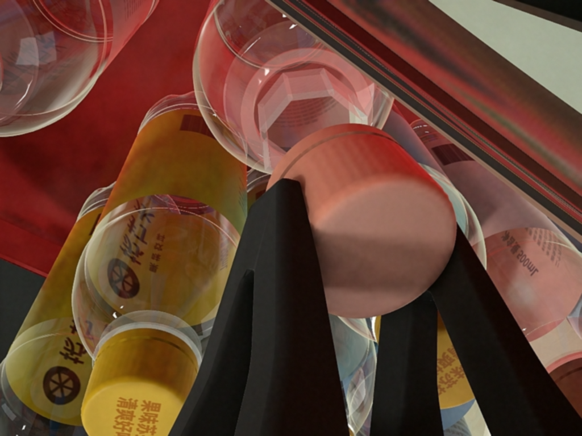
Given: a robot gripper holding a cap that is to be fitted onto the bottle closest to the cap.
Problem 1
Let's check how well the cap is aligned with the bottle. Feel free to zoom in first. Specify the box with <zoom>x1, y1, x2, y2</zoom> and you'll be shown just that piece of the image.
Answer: <zoom>220, 50, 520, 350</zoom>
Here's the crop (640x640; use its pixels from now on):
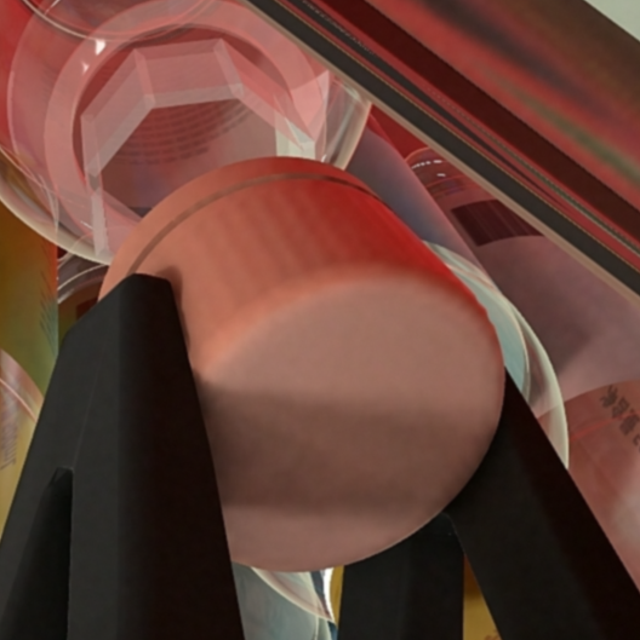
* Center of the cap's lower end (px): [253, 309]
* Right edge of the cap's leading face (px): [402, 246]
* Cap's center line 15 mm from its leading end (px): [318, 399]
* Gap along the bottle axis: 15 mm
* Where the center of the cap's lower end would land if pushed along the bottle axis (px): [232, 242]
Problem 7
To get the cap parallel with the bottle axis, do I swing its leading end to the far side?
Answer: Yes
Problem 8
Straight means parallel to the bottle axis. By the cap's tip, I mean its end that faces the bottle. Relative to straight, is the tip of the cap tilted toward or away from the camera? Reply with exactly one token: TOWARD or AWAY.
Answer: TOWARD
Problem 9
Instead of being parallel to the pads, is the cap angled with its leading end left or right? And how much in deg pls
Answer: 0°
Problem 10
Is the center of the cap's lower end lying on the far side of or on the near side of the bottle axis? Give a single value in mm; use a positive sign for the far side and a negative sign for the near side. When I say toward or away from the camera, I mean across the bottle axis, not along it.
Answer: +5
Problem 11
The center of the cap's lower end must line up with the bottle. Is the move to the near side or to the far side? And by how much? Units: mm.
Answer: 5 mm to the near side
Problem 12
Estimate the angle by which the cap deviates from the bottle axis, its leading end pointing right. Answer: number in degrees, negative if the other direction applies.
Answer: -11
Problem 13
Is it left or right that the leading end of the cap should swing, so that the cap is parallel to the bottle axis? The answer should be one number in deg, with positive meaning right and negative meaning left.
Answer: +11
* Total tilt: 13°
